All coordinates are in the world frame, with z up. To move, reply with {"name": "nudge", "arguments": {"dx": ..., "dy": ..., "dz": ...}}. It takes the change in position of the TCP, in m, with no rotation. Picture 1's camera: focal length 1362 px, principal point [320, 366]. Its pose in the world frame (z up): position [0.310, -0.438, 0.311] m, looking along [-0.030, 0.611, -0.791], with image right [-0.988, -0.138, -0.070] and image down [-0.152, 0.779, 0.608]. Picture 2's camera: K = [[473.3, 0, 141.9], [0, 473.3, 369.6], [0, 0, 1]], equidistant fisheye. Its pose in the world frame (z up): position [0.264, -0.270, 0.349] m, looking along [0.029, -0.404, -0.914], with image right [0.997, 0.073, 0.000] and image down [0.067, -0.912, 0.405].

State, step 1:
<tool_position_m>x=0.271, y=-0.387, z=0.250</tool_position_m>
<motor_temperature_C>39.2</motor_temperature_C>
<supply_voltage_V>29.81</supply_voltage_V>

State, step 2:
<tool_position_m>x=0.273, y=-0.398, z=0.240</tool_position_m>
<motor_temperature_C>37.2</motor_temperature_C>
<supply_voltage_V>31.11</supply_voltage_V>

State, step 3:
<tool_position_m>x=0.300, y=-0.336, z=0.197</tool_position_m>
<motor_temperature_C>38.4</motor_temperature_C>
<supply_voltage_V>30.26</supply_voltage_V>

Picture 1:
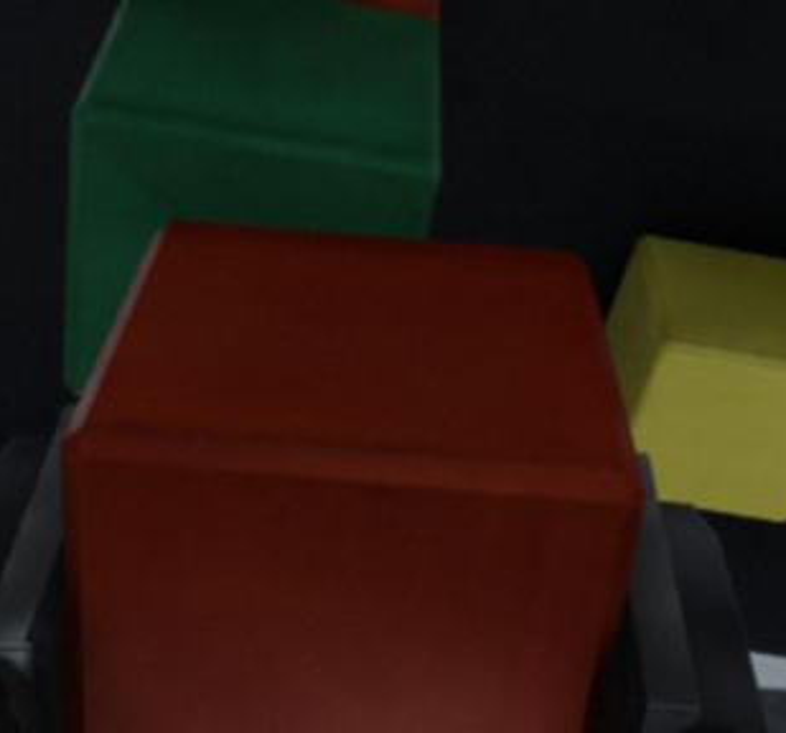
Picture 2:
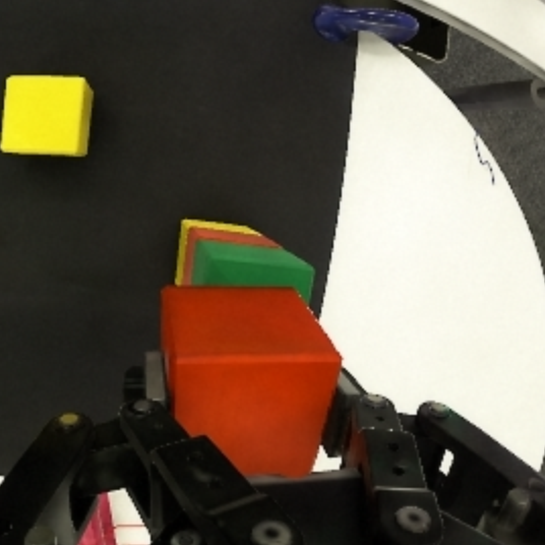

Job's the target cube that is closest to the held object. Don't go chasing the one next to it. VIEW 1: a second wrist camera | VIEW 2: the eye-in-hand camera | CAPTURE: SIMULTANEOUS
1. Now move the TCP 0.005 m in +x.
{"name": "nudge", "arguments": {"dx": 0.005, "dy": 0.000, "dz": 0.000}}
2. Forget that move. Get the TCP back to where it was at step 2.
{"name": "nudge", "arguments": {"dx": -0.027, "dy": -0.062, "dz": 0.043}}
